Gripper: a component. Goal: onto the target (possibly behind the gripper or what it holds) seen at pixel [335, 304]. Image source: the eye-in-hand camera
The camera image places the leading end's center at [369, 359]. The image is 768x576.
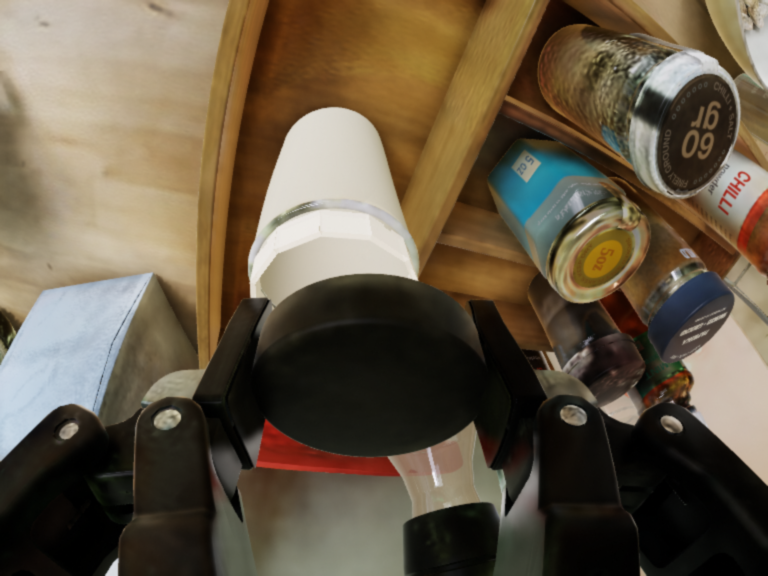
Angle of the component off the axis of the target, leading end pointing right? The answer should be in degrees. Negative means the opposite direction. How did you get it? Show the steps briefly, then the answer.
Leading end at [369, 359]
10 mm back along its center line: [369, 394]
If it were straight, that would be at [374, 395]
The difference has a component of 4.5 px left
At about 4.67 px/mm, that's 4.5 / 4.67 = 1.0 mm
Its tail end leans asin(1.0 / 10) = 6° that way, so its leading end points right
=> 6
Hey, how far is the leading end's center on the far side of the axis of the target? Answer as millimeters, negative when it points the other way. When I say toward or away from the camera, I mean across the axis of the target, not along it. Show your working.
Leading end at [369, 359], target at [335, 304]
Gap along the axis ≈ 17.0 mm
Pushed straight on, it lands at [362, 307]
Its miss has a component of 6.2 px away from the camera
Scale that way ≈ 2.75 px/mm
Offset = 6.2 / 2.75 = 2.3 mm
=> 2.3
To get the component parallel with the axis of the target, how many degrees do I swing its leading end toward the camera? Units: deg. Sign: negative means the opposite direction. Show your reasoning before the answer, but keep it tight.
If it were straight, the component would be seen about 53° from end-on
It's seen about 50° from end-on
Its tail end leans 53 - 50 = 3° toward the camera, so its leading end points away from the camera
=> 3
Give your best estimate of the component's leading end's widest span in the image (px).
219 px
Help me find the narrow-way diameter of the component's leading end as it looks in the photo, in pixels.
144 px
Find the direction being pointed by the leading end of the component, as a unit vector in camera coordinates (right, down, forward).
[-0.04, -0.63, 0.78]
